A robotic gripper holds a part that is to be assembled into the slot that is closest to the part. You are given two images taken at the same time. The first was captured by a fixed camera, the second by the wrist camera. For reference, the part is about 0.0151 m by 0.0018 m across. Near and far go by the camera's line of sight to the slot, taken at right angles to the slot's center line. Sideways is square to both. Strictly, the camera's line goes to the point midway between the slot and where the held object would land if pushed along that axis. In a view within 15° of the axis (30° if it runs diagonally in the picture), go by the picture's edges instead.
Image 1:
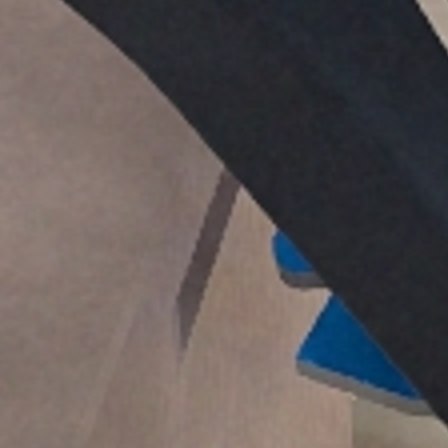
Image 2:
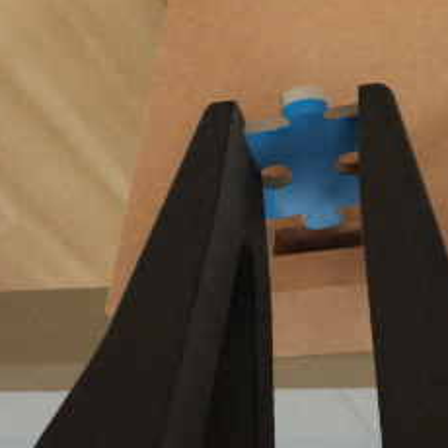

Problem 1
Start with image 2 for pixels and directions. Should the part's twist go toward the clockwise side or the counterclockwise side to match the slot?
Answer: clockwise
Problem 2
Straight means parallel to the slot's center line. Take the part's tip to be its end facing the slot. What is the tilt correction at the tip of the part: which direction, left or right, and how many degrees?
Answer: Right, 14°
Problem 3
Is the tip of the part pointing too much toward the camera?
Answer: No
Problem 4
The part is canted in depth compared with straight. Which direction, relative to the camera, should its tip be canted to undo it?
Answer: Toward the camera
